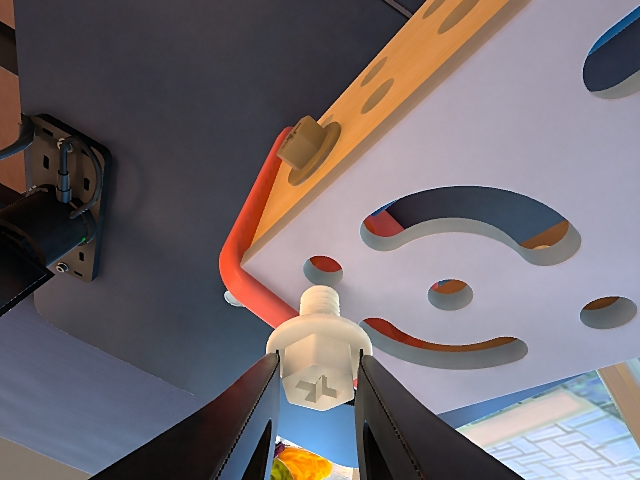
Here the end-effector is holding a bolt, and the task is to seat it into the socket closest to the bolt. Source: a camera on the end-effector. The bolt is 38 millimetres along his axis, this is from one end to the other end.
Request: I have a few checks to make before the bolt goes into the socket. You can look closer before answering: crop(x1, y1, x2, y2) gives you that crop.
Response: crop(170, 210, 370, 410)
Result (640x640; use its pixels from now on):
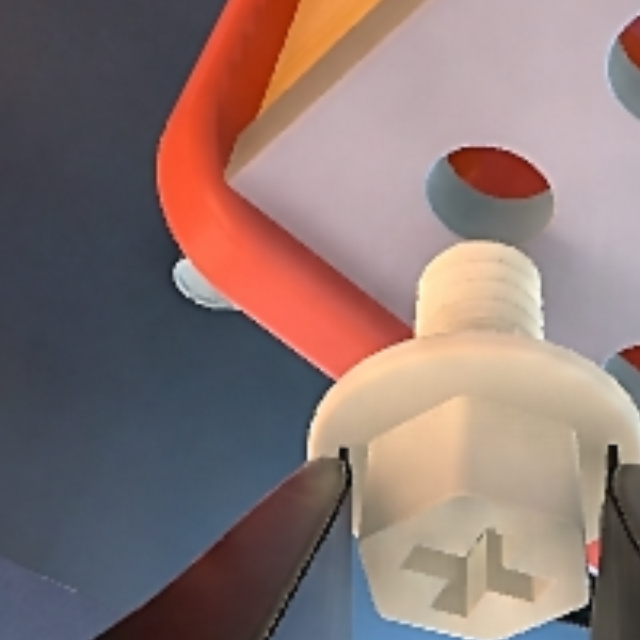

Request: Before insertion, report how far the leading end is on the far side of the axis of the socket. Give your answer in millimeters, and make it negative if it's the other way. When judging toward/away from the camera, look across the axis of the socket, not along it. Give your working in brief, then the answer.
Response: Leading end at [483, 274], socket at [489, 198]
Gap along the axis ≈ 5.5 mm
Pushed straight in, it lands at [492, 242]
Its miss has a component of 41.6 px away from the camera
Scale that way ≈ 6.07 px/mm
Offset = 41.6 / 6.07 = 6.9 mm
Answer: 6.9

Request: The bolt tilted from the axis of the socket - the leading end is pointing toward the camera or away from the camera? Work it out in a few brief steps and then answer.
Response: If it were straight, the bolt would be seen about 46° from end-on
It's seen about 42° from end-on
Its tail end leans 46 - 42 = 4° toward the camera, so its leading end points away from the camera
Answer: away
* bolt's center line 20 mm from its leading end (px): [482, 408]
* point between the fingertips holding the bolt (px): [474, 516]
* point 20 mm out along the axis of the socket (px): [452, 323]
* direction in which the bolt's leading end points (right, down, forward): [0.01, -0.54, 0.84]
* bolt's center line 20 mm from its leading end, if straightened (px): [445, 411]
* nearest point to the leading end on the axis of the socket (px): [480, 229]
